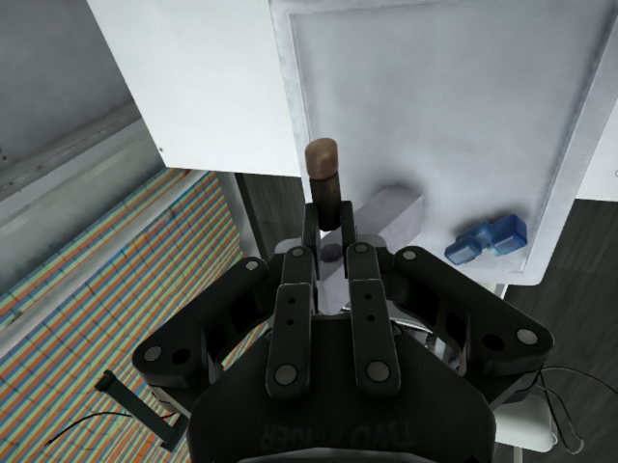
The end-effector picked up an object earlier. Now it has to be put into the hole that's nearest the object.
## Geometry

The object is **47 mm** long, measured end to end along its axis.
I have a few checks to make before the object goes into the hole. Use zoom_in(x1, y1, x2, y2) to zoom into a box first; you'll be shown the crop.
zoom_in(240, 100, 430, 290)
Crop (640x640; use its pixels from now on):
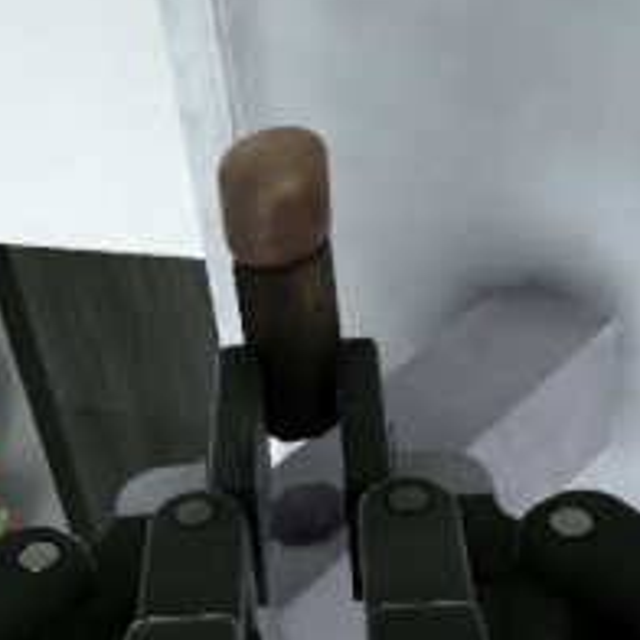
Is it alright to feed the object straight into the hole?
No. Move the object 2.2 mm left and 1.8 mm away from the camera. Then push it straight in.
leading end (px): [303, 419]
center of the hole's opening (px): [306, 513]
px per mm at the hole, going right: 5.8
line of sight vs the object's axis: 52 deg
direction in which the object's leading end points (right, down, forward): [0.15, 0.76, 0.63]
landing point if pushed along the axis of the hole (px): [320, 518]
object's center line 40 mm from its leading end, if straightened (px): [267, 195]
